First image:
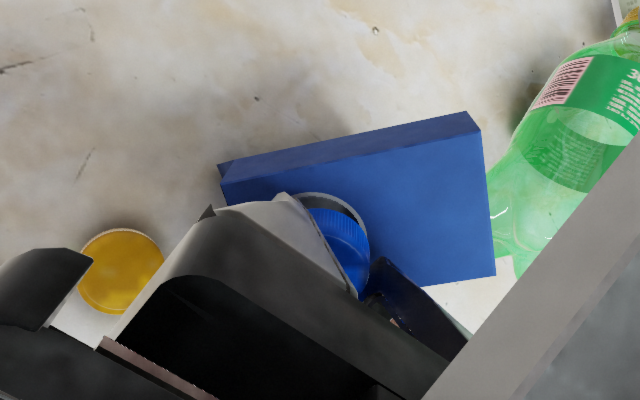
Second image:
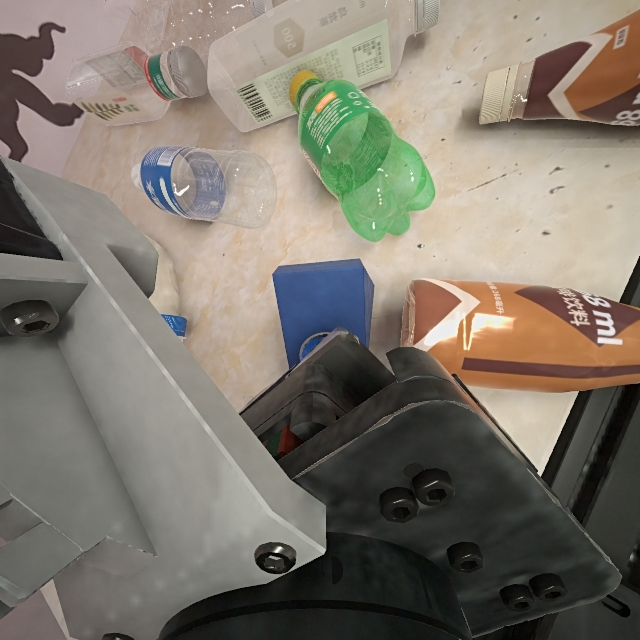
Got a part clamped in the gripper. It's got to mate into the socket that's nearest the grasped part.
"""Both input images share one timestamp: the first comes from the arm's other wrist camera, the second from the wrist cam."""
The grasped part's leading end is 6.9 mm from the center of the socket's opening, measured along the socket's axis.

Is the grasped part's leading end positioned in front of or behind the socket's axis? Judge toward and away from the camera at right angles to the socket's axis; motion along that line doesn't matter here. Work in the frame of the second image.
in front
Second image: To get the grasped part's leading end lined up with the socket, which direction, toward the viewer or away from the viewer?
away
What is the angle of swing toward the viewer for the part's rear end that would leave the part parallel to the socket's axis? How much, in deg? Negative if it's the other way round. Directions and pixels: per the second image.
-1
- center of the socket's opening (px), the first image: [314, 240]
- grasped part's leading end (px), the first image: [319, 251]
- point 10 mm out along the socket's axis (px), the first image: [311, 257]
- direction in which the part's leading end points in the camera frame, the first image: [0.05, -0.46, 0.89]
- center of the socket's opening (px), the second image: [326, 356]
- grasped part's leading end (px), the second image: [326, 359]
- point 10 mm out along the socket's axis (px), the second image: [326, 365]
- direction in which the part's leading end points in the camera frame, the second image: [0.01, -0.41, 0.91]
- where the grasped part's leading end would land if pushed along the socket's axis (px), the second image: [326, 353]
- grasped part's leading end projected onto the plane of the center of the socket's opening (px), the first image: [321, 239]
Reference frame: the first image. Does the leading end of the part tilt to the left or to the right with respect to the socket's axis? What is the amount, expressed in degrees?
left, 1°
